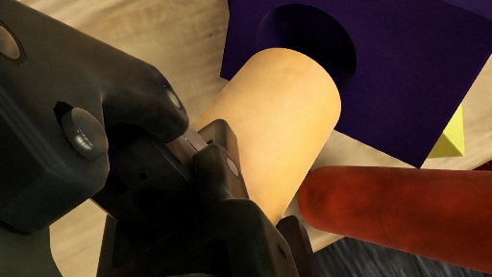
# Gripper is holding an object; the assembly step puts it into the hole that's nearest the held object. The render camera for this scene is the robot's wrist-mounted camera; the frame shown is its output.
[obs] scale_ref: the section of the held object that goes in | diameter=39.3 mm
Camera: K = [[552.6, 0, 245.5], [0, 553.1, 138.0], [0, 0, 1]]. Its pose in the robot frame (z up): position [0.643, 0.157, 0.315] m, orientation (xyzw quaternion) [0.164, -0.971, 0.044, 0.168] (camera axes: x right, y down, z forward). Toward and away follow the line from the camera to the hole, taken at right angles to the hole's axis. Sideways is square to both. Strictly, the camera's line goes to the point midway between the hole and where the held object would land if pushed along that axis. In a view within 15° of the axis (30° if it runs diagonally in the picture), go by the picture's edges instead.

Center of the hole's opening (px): (304, 54)
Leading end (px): (290, 94)
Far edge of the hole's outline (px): (281, 87)
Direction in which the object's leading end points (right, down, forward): [0.46, -0.61, 0.65]
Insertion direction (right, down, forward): [0.44, -0.62, 0.65]
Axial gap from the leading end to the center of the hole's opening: 18.7 mm
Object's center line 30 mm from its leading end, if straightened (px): (253, 147)
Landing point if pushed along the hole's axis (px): (309, 66)
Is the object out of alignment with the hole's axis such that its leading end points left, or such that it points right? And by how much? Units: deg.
Right, 1°
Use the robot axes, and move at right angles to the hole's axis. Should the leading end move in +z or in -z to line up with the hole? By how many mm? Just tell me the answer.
+z, 1.7 mm
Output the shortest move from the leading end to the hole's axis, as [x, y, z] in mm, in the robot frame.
[4.3, -3.0, 1.7]
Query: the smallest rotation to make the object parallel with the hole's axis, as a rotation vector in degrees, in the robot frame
[0, 0, 1]
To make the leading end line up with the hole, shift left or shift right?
Left
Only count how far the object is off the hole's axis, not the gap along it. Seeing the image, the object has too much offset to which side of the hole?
The right
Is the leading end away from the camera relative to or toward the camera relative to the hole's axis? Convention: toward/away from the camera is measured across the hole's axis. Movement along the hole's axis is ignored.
Away
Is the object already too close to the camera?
No
